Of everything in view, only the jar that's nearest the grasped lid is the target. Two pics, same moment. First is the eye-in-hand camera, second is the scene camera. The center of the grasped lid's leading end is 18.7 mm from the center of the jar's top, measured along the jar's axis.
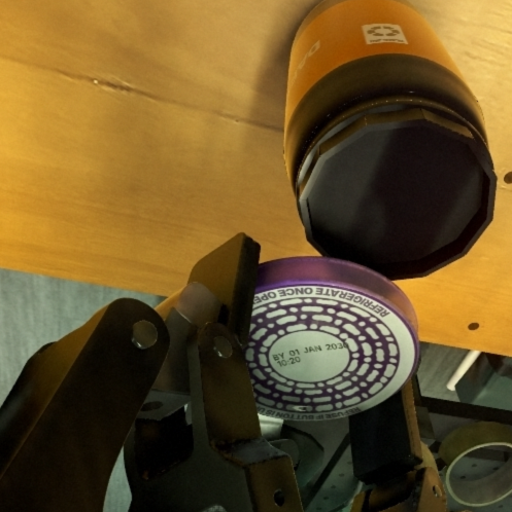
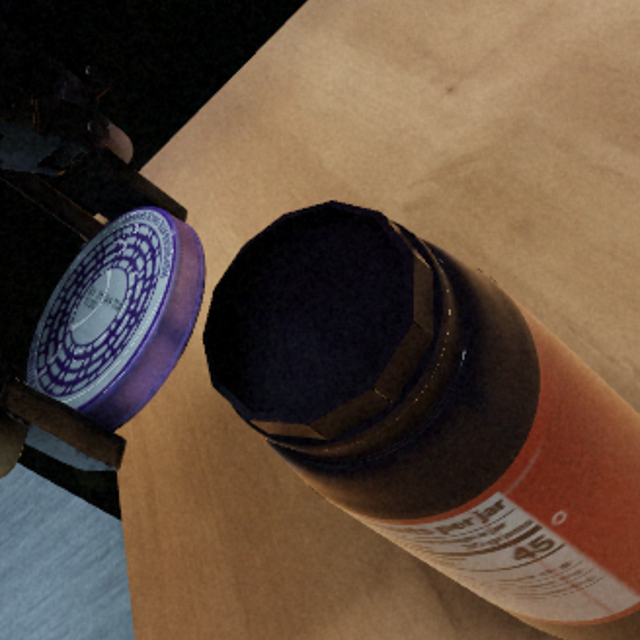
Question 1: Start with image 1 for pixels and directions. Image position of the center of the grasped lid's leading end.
(309, 336)

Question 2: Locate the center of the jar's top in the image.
(398, 210)

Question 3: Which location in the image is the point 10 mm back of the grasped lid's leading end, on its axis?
(309, 362)

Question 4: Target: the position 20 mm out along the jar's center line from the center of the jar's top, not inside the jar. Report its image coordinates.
(409, 253)

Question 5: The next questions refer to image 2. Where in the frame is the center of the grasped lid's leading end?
(120, 319)

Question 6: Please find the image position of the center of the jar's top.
(293, 301)

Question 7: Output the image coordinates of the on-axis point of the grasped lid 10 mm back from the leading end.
(93, 301)

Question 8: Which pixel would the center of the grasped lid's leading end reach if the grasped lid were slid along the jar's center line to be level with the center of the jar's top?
(167, 349)

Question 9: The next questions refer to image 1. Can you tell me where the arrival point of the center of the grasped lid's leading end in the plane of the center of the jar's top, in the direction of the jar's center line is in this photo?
(309, 293)

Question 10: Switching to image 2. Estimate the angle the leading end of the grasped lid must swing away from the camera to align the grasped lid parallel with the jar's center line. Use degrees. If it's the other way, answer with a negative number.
1

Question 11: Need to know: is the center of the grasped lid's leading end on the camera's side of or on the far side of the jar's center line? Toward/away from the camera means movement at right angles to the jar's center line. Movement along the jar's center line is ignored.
Far side

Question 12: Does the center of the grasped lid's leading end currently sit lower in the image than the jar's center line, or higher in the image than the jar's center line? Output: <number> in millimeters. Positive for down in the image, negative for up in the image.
30.2

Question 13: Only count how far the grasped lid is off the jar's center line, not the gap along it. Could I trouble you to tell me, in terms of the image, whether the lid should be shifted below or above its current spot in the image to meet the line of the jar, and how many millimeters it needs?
Above, 30.2 mm

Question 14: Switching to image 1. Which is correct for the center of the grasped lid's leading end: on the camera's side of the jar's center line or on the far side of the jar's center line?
Far side

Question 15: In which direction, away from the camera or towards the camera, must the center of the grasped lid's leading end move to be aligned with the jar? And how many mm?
Towards, 30.9 mm
